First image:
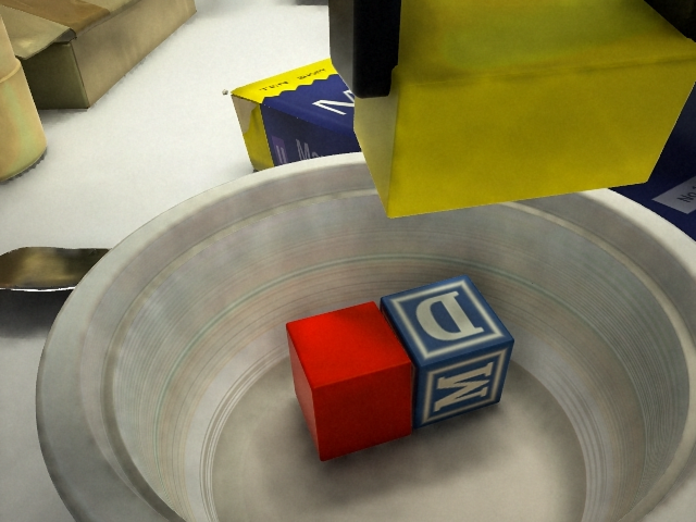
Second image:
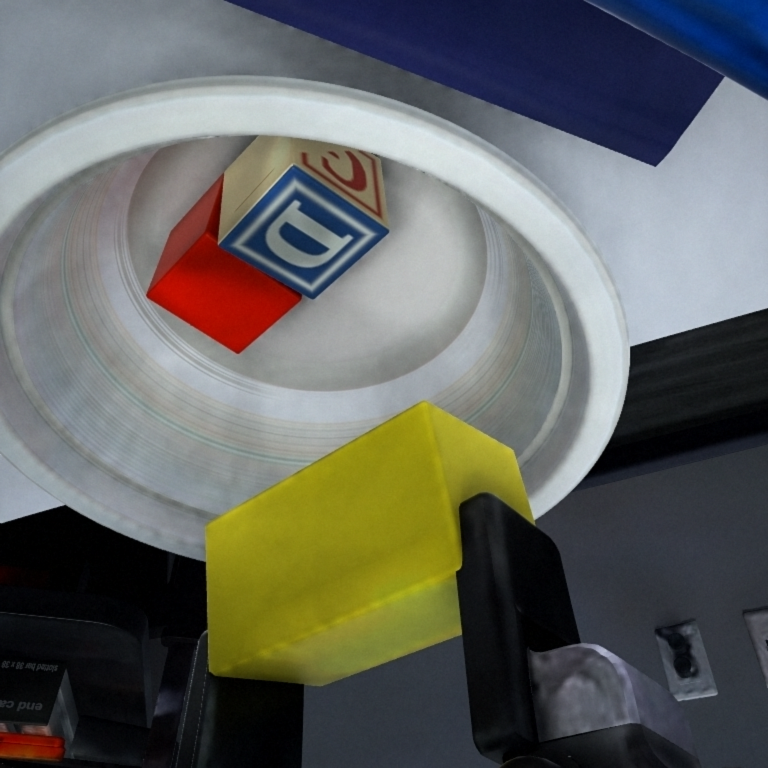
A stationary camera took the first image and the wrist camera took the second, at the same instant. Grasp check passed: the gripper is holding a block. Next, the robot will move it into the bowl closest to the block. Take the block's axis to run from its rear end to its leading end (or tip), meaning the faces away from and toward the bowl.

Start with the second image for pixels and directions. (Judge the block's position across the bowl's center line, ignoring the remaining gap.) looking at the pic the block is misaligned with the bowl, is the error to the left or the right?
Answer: to the right

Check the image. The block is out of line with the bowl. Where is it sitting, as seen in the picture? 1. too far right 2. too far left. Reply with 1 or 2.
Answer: 1

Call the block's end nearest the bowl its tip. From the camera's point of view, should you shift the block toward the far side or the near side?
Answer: The far side

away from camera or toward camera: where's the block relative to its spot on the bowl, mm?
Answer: toward camera, 17 mm

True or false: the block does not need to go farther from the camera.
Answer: False

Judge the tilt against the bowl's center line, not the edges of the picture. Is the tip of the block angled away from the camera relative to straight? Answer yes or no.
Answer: no

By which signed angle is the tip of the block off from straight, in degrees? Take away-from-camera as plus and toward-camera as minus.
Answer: -8°

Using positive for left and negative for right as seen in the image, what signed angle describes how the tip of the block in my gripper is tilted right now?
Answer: 11°

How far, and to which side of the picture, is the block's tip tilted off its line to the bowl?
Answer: 11° to the left
